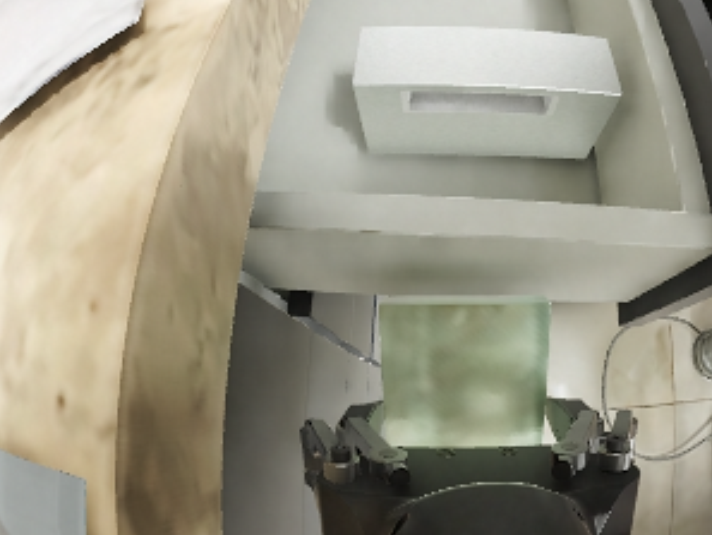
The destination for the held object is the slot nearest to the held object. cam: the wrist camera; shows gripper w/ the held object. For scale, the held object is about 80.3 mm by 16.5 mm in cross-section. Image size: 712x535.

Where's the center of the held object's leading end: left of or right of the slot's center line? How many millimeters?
left, 11.0 mm
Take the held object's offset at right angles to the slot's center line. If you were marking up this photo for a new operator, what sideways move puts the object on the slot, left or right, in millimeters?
Right, 11.0 mm
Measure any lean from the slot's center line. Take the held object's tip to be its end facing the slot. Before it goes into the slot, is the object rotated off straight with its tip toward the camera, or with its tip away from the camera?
It's rotated with its tip toward the camera.
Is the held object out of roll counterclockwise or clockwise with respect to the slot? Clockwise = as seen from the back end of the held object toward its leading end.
counterclockwise
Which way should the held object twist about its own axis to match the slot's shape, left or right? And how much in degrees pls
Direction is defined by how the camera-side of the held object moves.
right, 3 degrees
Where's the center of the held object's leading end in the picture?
(464, 299)
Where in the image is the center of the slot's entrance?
(480, 102)
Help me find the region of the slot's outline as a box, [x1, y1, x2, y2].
[408, 91, 552, 114]
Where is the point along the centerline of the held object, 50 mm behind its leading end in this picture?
(464, 395)
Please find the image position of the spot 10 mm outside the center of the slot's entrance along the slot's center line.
(481, 116)
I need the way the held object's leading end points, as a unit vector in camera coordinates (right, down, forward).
[-0.01, -0.99, -0.11]
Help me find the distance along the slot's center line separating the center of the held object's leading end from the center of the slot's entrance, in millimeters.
114.0 mm
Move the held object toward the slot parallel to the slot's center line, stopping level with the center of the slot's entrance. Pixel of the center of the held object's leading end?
(461, 102)
